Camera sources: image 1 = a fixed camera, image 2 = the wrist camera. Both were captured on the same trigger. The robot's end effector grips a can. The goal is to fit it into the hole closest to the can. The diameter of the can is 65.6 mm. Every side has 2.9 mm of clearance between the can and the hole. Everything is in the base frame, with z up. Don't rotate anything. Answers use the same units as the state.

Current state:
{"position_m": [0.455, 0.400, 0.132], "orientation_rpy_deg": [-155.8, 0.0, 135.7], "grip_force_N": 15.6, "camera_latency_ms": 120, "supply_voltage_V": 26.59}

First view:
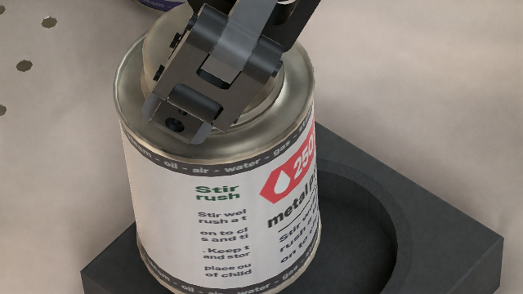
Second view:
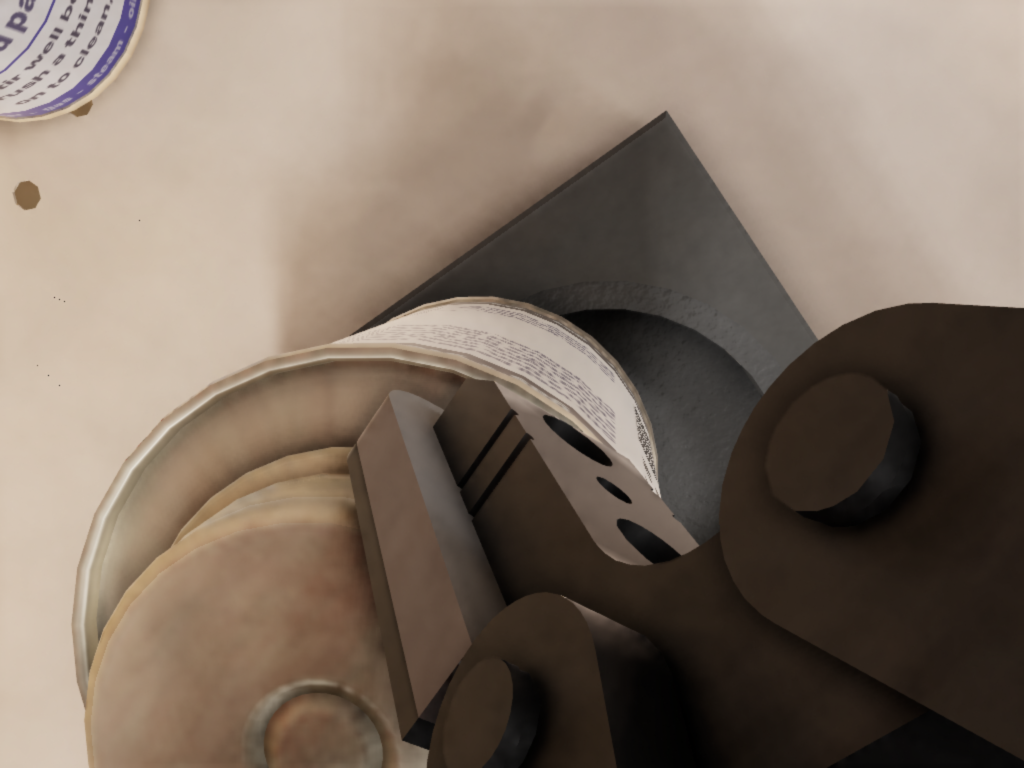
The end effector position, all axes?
[0.455, 0.400, 0.132]

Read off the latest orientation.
[-155.8, 0.0, 135.7]
